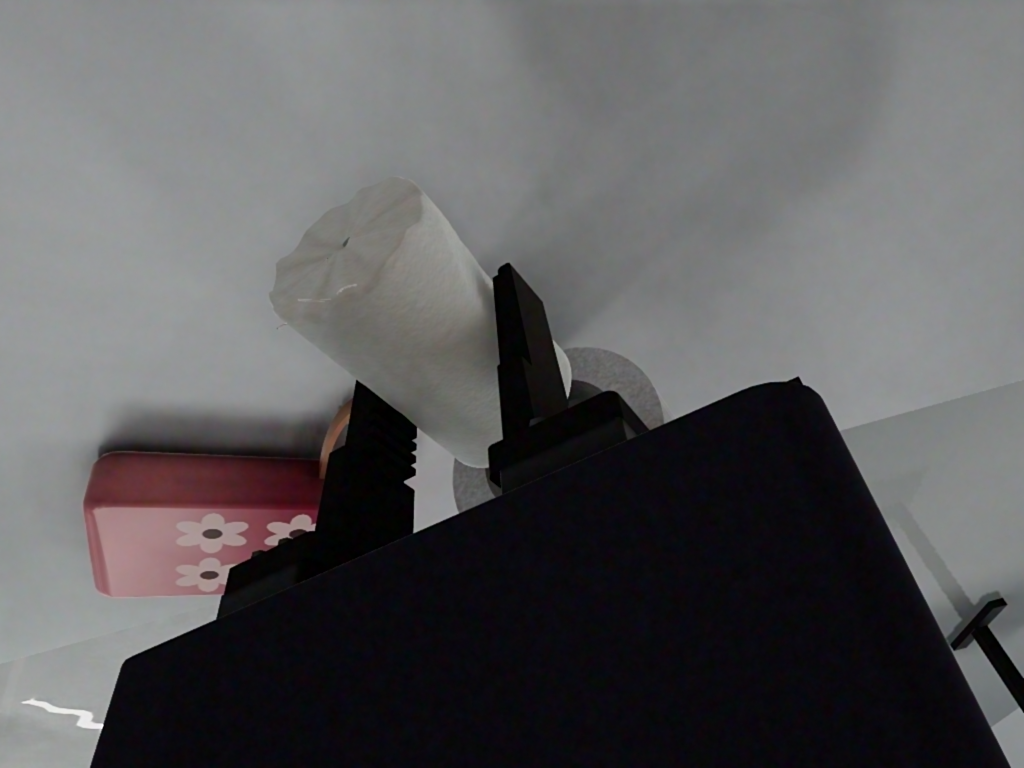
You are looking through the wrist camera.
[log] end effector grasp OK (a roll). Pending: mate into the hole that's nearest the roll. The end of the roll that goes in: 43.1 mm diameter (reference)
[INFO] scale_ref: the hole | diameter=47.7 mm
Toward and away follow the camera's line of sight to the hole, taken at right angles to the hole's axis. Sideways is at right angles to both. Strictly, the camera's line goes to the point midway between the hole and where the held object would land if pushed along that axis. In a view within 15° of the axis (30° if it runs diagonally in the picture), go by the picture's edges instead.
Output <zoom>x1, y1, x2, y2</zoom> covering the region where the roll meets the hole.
<zoom>170, 90, 700, 620</zoom>
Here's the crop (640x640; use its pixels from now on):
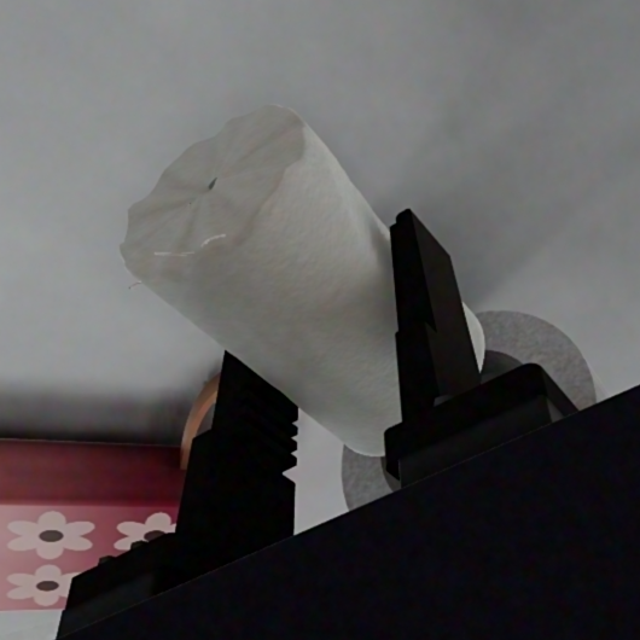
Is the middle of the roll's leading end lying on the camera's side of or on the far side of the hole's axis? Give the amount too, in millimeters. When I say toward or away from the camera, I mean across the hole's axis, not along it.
0.1 mm to the camera's side
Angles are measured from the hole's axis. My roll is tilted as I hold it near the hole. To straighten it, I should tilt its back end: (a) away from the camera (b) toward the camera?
b
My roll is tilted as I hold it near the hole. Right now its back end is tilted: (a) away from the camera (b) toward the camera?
a
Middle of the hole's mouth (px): (458, 428)
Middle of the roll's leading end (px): (407, 377)
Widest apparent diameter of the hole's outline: 183 px
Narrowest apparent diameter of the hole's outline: 143 px
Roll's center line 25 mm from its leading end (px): (343, 316)
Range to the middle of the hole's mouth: 21.6 cm
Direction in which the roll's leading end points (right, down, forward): [0.55, 0.55, 0.63]
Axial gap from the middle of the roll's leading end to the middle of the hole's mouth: 27.2 mm
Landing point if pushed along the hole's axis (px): (459, 427)
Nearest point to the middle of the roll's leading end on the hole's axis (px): (406, 378)
